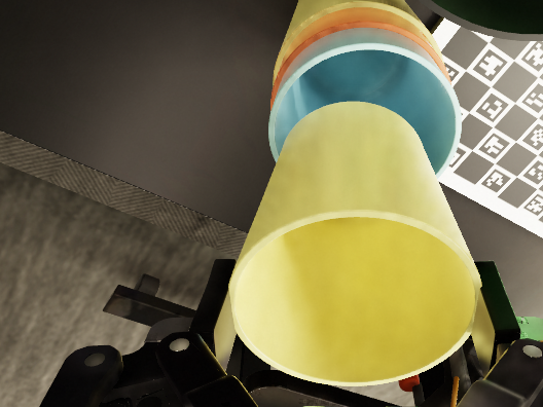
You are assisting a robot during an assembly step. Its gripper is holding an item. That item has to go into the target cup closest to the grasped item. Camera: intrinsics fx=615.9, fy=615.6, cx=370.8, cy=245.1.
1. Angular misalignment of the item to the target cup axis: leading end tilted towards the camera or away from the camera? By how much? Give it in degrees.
away, 1°
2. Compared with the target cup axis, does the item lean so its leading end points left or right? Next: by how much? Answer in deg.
right, 3°
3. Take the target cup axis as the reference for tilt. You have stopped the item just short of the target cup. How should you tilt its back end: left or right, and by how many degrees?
Right, 3°
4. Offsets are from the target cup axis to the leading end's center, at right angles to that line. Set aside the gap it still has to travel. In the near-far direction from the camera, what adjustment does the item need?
Move it nearer the camera.
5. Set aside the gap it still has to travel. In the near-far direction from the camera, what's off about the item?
It's too far from the camera.
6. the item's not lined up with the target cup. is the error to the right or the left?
to the left
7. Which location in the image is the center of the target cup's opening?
(366, 136)
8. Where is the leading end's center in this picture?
(353, 163)
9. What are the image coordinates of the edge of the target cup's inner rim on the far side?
(374, 206)
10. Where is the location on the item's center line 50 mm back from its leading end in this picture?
(354, 245)
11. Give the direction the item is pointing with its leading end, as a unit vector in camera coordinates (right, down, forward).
[-0.03, -0.66, 0.75]
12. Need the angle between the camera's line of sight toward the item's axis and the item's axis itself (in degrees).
34°
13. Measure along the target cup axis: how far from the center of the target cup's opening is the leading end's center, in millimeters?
7 mm
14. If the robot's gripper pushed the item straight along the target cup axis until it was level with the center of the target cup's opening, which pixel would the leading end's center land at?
(352, 154)
